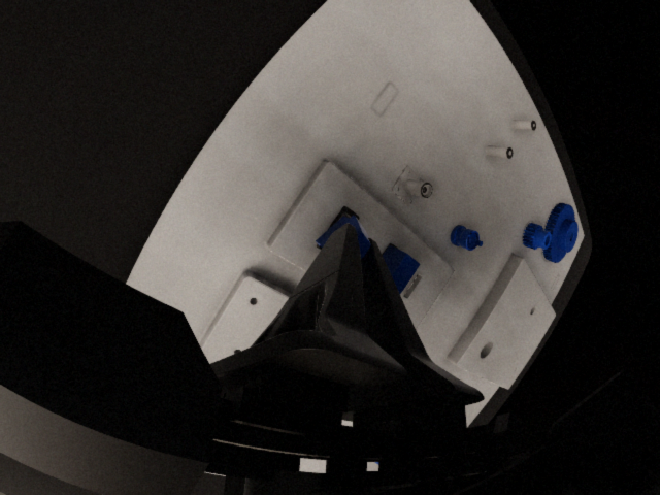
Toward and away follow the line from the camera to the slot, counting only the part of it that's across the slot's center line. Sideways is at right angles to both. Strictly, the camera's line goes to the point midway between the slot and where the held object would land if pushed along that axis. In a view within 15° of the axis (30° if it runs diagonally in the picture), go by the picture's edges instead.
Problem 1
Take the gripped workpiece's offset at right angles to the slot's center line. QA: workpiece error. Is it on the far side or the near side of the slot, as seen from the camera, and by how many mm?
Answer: Near side, 4 mm

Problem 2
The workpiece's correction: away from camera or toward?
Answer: Away from the camera.

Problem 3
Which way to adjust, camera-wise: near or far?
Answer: Far.

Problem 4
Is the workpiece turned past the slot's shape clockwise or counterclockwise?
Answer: clockwise

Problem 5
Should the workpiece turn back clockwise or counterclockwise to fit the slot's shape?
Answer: counterclockwise

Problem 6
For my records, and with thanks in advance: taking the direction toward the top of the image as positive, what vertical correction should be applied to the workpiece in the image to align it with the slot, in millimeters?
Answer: +2 mm

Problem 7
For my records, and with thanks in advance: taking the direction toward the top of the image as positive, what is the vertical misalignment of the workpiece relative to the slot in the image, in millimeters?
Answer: -2 mm

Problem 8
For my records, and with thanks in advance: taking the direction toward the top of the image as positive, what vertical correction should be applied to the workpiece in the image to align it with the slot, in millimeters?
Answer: +2 mm
